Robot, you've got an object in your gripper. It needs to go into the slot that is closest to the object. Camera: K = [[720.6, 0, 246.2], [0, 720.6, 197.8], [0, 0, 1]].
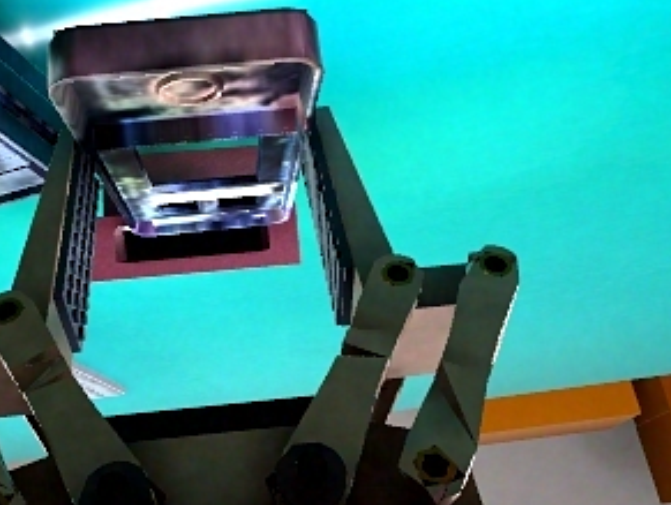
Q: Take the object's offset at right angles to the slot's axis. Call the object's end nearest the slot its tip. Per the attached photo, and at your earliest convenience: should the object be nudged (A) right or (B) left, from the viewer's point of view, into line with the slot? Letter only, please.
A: B

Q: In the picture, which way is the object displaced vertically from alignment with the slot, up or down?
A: Up

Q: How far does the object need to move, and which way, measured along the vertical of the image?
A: 9.0 mm toward the bottom

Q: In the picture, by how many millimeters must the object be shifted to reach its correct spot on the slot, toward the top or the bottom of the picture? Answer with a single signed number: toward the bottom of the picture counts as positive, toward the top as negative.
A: +9.0 mm

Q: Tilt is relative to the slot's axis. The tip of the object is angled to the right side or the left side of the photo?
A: It is angled to the right side.

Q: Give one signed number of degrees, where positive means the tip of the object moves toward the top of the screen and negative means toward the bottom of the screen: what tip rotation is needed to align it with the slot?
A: 12

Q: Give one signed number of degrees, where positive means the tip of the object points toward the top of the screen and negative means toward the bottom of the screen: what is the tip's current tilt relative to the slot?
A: -12

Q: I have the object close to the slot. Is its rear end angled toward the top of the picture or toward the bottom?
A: Top
